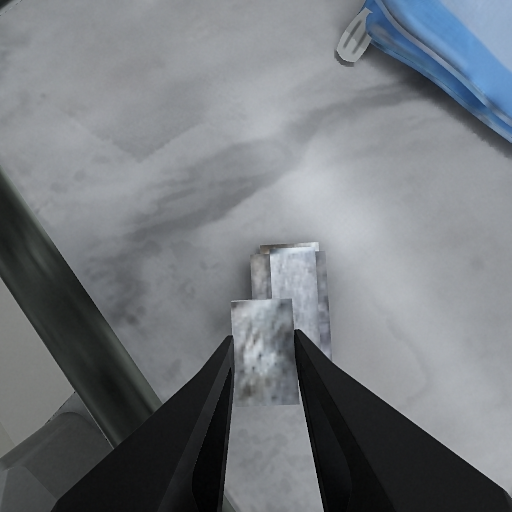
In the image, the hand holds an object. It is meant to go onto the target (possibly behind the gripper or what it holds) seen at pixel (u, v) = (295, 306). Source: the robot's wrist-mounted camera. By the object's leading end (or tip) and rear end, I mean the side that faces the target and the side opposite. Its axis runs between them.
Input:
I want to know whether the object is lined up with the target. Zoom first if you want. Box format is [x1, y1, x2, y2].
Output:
[120, 170, 430, 480]
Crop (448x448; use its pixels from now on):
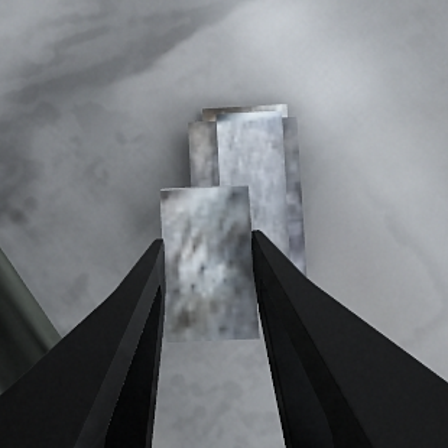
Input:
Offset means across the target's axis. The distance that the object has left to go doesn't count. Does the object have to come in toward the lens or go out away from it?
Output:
in
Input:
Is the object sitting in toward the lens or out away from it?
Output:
out
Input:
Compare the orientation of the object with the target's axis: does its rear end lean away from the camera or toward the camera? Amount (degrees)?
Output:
Toward, 3 deg
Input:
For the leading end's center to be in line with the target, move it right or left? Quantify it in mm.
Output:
Right, 24.5 mm
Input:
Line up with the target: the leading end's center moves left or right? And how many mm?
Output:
Right, 24.5 mm
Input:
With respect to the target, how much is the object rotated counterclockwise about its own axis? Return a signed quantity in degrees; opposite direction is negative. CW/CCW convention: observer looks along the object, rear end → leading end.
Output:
1
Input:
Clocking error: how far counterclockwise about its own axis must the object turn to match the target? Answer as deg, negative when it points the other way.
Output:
-1
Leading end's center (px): [208, 258]
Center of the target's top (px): [253, 197]
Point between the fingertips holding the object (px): [207, 248]
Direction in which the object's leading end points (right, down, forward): [0.03, 0.09, 1.00]
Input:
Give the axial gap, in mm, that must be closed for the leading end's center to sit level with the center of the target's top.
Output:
Can't tell exactly from nearly end-on: probably 10 to 24 mm. A look from the side would settle it.
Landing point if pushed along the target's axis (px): [207, 241]
